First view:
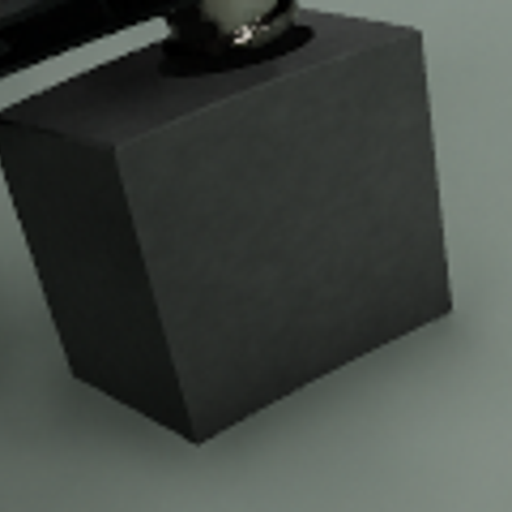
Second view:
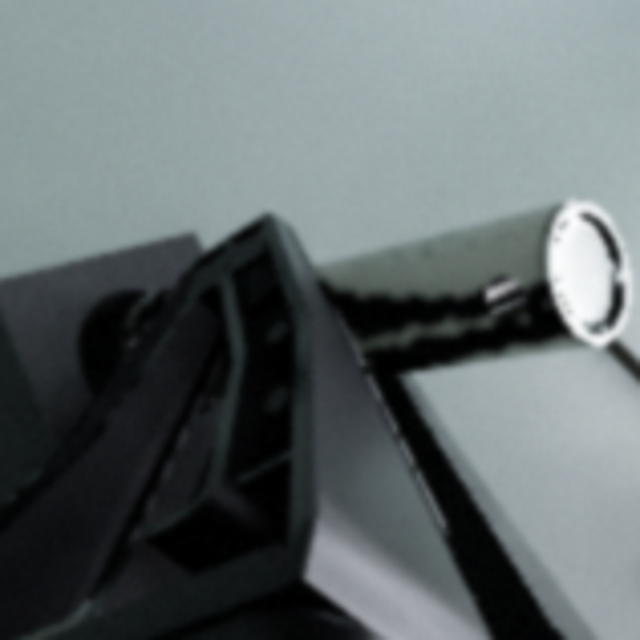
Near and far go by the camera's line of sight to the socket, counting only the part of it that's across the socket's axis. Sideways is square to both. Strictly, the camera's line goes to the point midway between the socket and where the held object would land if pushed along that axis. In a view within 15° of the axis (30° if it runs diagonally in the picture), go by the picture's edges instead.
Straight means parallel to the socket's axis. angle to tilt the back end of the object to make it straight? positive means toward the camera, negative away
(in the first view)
-7°
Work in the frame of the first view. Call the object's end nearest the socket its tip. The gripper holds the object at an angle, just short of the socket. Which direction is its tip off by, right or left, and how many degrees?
Right, 11 degrees
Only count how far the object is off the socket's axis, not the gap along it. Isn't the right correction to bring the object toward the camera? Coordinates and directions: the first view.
No
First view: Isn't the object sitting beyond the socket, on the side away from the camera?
No
